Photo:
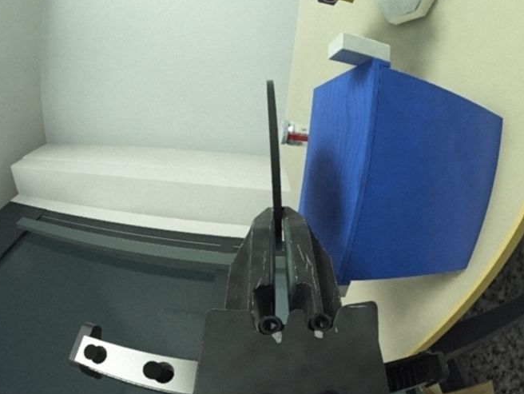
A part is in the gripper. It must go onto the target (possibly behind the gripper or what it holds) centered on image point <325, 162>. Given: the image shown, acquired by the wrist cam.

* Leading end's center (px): (278, 165)
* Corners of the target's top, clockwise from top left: (313, 88), (374, 56), (334, 287), (297, 214)
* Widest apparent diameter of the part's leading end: 172 px
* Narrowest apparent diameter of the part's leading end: 5 px
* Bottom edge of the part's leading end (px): (281, 246)
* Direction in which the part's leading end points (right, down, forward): [1.00, -0.05, -0.07]
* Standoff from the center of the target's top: 3.7 cm
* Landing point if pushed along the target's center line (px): (334, 171)
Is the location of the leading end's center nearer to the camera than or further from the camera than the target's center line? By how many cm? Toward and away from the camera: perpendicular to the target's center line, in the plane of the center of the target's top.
Unclear from this view: probably between 2.8 cm nearer and 1.8 cm nearer. A closer look or another angle would help.
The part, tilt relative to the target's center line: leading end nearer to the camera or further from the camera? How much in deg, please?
6° nearer
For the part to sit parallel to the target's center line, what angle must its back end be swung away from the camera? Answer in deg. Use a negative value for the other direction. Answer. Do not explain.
-6
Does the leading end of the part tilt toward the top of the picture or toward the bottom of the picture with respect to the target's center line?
Up
